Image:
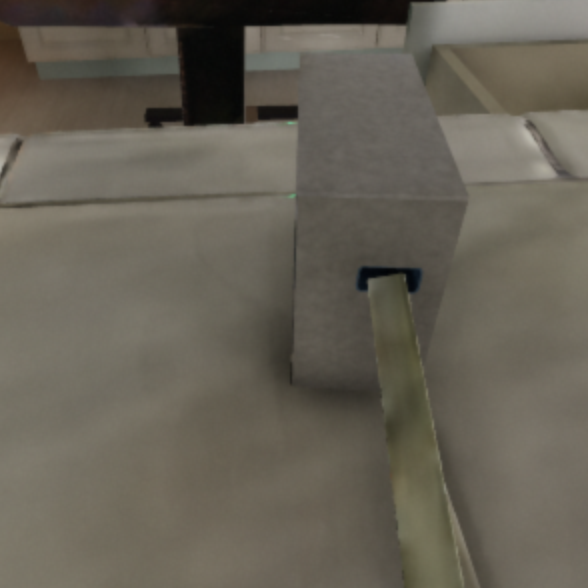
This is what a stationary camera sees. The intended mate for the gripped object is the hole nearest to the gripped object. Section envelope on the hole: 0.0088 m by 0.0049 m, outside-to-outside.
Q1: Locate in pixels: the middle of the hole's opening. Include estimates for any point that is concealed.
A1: (388, 279)

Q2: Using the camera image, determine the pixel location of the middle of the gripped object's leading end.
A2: (386, 278)

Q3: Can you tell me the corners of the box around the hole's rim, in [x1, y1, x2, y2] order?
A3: [357, 266, 421, 292]

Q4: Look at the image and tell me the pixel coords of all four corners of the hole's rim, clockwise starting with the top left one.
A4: (360, 266), (421, 269), (416, 292), (357, 290)

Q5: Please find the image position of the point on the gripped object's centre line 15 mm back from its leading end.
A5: (401, 376)

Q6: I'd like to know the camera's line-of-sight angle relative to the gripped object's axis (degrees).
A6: 51

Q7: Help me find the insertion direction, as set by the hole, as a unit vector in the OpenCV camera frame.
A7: [0.08, -0.60, 0.80]

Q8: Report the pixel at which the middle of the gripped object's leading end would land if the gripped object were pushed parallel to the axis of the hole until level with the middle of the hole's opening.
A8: (383, 262)

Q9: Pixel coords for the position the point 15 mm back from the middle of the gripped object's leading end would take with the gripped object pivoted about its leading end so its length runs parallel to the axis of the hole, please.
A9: (401, 370)

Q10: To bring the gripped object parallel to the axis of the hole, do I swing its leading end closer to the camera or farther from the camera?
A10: farther

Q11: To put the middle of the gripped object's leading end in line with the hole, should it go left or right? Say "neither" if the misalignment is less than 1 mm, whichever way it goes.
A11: neither

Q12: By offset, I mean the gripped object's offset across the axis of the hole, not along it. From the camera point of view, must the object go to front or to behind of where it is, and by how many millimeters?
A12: To behind, 3.7 mm

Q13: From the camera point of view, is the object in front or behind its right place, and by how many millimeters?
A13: In front, 3.7 mm

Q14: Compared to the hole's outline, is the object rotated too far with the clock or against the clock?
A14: against

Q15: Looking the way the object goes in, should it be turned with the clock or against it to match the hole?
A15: With it
